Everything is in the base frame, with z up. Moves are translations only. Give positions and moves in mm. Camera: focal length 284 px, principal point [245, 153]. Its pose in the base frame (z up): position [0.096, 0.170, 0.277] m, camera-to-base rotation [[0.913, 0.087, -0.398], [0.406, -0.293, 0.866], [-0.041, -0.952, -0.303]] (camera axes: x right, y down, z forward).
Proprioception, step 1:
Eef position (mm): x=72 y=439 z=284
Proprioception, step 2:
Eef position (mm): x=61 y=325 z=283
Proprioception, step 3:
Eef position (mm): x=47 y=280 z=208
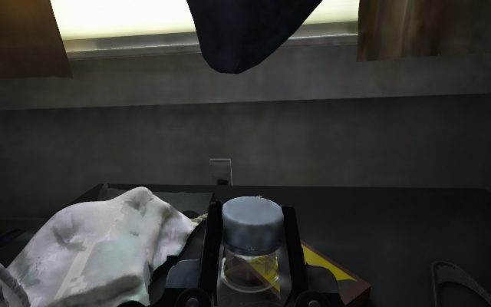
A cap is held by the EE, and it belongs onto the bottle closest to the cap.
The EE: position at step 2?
x=61 y=325 z=283

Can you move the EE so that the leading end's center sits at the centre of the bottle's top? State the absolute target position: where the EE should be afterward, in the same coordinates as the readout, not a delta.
x=47 y=278 z=206
